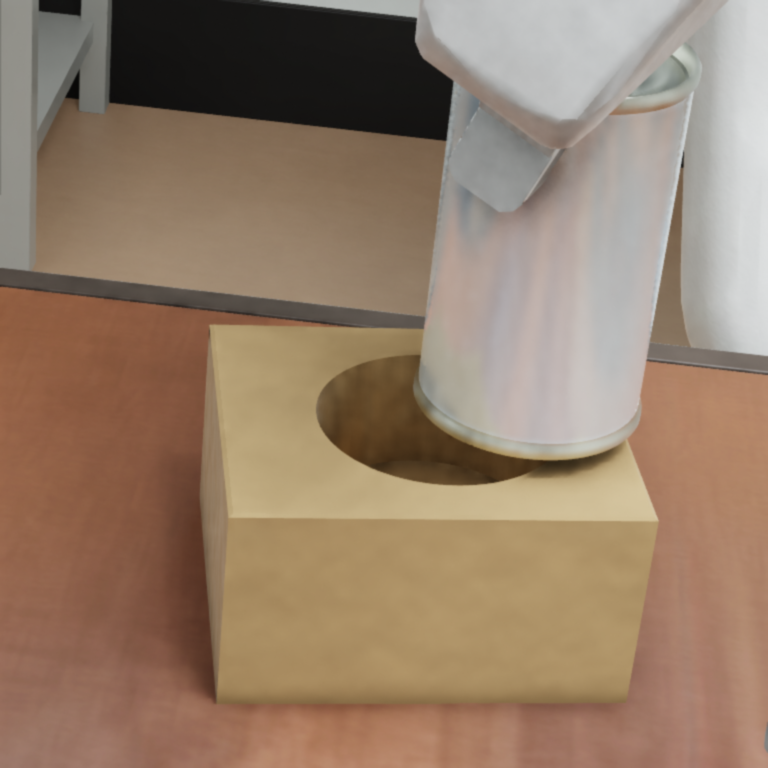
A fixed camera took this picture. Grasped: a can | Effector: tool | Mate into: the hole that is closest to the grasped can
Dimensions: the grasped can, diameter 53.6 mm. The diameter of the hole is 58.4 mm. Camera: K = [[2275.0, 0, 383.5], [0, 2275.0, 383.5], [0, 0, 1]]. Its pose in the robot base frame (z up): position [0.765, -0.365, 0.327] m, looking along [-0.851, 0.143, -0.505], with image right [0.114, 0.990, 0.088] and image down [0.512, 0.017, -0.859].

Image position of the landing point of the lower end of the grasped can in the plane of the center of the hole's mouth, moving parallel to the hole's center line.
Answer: (523,422)
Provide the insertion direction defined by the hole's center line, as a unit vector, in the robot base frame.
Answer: [0.00, 0.00, -1.00]
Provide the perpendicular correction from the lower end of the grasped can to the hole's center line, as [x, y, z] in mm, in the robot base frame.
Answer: [-1.6, -19.8, 0.0]
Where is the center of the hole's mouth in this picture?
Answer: (439,417)
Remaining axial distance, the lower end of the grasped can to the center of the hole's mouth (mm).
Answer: 5.9 mm
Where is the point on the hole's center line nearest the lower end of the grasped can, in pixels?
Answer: (442,395)
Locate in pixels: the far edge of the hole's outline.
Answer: (449,356)
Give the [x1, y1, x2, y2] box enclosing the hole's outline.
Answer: [316, 355, 562, 485]
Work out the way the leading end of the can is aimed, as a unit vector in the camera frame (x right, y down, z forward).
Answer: [-0.10, 0.86, 0.50]
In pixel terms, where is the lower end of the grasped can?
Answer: (526,400)
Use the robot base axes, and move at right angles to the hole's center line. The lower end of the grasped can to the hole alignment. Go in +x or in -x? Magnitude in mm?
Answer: -x, 1.6 mm
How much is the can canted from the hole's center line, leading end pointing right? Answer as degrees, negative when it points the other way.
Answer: 0
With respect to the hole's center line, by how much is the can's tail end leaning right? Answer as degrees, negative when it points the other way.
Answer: 0
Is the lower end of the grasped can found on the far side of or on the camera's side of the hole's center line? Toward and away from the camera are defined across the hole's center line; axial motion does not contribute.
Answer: Far side
